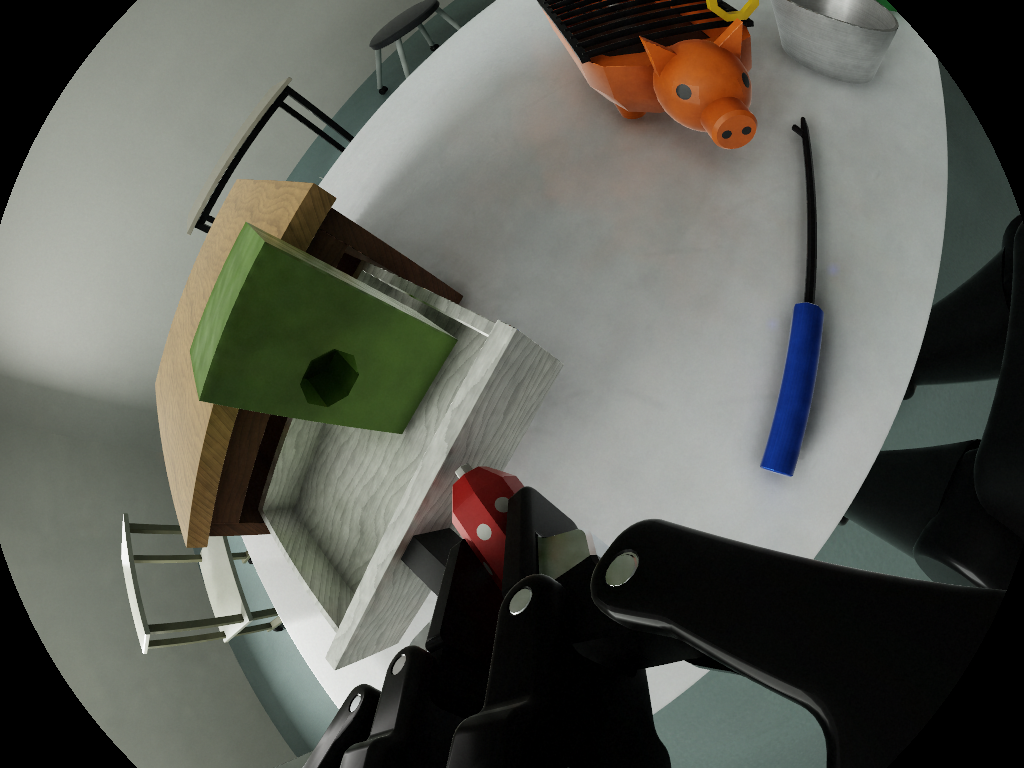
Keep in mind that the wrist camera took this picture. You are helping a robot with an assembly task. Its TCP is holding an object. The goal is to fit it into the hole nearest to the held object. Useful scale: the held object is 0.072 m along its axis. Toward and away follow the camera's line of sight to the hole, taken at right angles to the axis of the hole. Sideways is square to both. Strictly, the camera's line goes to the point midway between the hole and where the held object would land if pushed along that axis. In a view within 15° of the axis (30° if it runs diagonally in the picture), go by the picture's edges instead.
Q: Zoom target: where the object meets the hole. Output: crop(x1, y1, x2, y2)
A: crop(260, 270, 600, 610)
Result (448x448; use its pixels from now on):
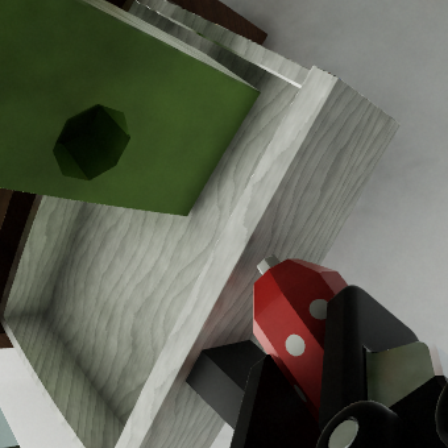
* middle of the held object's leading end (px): (266, 261)
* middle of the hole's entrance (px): (92, 144)
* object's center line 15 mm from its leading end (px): (302, 312)
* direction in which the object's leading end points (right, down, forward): [-0.58, -0.68, 0.45]
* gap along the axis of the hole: 55.5 mm
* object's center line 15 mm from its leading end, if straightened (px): (311, 302)
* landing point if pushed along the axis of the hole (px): (145, 143)
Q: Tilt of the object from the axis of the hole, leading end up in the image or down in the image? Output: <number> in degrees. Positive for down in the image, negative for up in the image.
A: -12
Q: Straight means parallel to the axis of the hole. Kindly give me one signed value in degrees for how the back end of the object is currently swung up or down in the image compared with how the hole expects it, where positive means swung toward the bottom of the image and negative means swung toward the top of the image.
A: +12°
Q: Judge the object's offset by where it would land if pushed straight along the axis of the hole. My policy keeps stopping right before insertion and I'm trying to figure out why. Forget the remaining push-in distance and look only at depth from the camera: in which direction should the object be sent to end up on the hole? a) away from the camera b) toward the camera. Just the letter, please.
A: b
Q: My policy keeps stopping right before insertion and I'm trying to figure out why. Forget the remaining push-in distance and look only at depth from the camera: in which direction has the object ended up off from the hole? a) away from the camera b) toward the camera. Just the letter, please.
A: a
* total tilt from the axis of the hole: 13°
